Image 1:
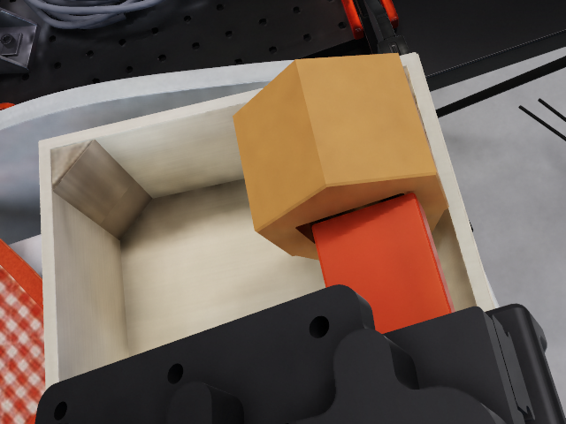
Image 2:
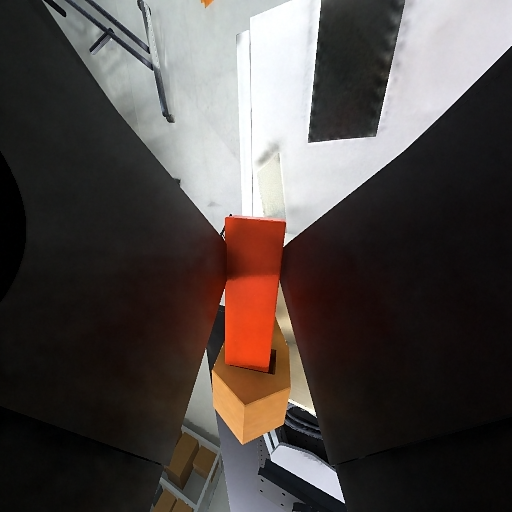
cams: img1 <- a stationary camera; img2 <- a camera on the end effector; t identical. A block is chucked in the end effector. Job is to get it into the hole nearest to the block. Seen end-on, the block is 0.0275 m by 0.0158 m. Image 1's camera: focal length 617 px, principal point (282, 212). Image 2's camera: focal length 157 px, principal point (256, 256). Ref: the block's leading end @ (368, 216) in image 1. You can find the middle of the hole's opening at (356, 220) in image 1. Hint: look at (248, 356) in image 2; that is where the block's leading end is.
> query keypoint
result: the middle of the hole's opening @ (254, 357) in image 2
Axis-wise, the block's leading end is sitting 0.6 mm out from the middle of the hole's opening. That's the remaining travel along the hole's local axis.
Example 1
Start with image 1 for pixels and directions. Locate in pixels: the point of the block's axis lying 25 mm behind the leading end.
(393, 308)

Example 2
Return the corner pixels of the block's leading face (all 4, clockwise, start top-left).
(310, 224), (414, 190), (423, 209), (328, 239)

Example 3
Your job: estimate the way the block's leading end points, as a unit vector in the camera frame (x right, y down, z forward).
[-0.20, -0.91, 0.36]

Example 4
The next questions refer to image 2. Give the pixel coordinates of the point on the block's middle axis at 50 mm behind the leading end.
(252, 291)

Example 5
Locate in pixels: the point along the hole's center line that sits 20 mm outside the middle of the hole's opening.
(255, 333)

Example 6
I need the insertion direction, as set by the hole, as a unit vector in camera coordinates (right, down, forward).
[-0.06, 0.94, 0.33]

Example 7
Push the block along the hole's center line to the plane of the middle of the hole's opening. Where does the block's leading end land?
(248, 357)

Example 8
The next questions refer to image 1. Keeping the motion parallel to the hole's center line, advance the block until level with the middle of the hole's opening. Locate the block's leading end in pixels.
(367, 214)

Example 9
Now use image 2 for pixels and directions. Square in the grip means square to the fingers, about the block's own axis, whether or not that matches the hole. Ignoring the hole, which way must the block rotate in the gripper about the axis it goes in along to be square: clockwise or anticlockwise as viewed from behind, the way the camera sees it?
anticlockwise

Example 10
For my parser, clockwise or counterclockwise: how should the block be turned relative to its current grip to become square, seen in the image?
counterclockwise

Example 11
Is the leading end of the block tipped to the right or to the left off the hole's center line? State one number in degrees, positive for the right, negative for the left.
0

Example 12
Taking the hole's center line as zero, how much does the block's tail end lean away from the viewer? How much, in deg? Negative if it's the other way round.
1

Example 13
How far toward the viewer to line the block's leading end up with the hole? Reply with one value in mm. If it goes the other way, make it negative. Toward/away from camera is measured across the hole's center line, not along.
-0.7
